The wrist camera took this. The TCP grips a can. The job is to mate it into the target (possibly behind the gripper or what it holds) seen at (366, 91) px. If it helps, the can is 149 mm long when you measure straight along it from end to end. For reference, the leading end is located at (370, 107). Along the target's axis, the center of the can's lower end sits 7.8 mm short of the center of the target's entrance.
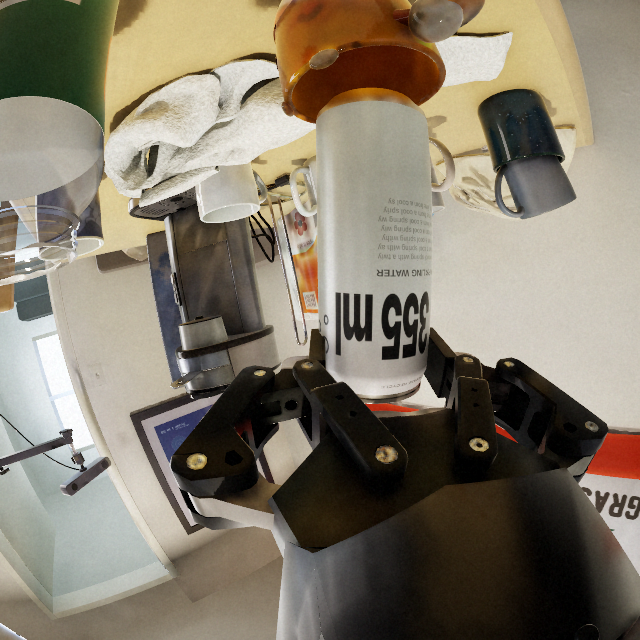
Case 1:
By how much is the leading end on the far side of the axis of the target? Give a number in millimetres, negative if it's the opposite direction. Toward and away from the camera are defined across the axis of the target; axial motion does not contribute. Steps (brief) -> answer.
Leading end at (370, 107), target at (366, 91)
Gap along the axis ≈ 7.8 mm
Pushed straight in, it lands at (366, 95)
Its miss has a component of 4.3 px away from the camera
Scale that way ≈ 0.89 px/mm
Offset = 4.3 / 0.89 = 4.8 mm
Final answer: 4.8
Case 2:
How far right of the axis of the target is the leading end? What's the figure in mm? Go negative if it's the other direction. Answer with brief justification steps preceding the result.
Leading end at (370, 107), target at (366, 91)
Gap along the axis ≈ 7.8 mm
Pushed straight in, it lands at (366, 95)
Its miss has a component of 1.4 px left
Scale that way ≈ 1.87 px/mm
Offset = 1.4 / 1.87 = 0.7 mm
Final answer: -0.7
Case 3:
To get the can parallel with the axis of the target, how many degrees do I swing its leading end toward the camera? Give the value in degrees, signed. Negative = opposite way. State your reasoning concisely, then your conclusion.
If it were straight, the can would be seen about 62° from end-on
It's seen about 63° from end-on
Its tail end leans 63 - 62 = 1° away from the camera, so its leading end points toward the camera
Final answer: -1
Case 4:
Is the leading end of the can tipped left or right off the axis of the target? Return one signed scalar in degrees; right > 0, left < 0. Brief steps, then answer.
Leading end at (370, 107)
50 mm back along its center line: (374, 194)
If it were straight, that would be at (394, 192)
The difference has a component of 19.9 px left
At about 1.97 px/mm, that's 19.9 / 1.97 = 10.1 mm
Its tail end leans asin(10.1 / 50) = 12° that way, so its leading end points right
Final answer: 12
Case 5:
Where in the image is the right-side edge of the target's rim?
(439, 77)
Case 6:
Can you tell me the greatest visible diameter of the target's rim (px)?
150
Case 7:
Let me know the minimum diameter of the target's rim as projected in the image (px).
73
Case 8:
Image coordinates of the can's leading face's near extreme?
(363, 86)
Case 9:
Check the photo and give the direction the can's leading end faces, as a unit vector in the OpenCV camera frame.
[-0.01, -0.98, -0.20]
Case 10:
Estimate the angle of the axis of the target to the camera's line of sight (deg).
59
